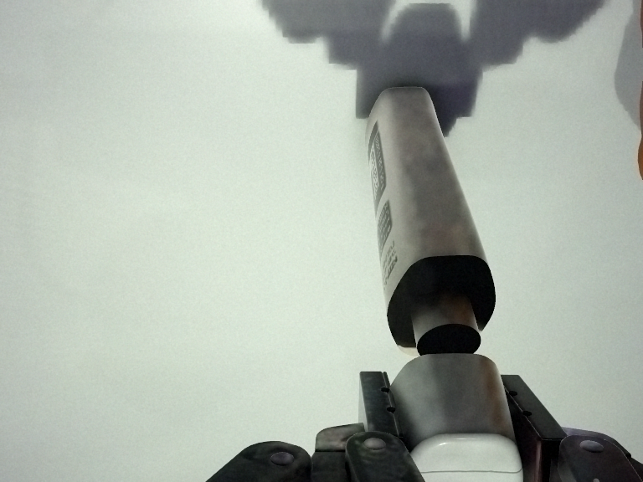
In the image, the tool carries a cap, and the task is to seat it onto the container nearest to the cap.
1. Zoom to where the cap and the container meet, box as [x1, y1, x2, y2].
[300, 202, 580, 482]
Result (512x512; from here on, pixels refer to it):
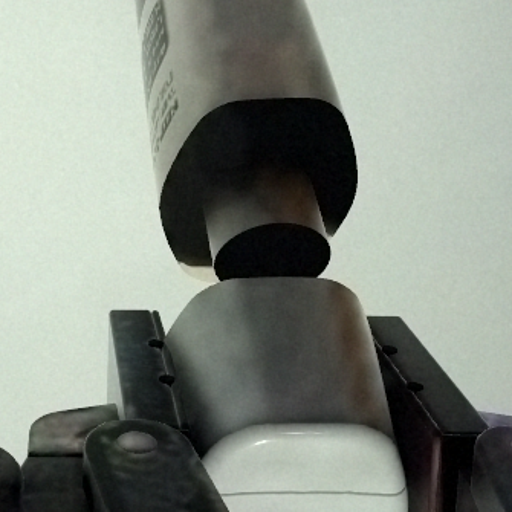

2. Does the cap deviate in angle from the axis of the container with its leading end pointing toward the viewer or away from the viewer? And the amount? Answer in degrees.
away, 5°

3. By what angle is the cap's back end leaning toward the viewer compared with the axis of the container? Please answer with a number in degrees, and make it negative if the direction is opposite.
5

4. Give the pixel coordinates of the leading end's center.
(260,384)

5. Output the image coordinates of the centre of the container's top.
(272,261)

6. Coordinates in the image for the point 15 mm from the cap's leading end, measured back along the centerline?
(278,481)

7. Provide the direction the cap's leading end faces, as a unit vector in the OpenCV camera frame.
[0.00, -0.61, 0.79]

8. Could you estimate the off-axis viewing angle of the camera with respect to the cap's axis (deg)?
55°

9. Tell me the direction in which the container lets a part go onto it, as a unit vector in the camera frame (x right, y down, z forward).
[-0.03, -0.68, 0.73]

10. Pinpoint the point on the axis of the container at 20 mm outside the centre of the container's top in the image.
(299,375)

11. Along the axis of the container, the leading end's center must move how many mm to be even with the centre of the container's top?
20.4 mm

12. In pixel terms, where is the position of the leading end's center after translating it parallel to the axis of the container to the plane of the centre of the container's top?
(236,267)
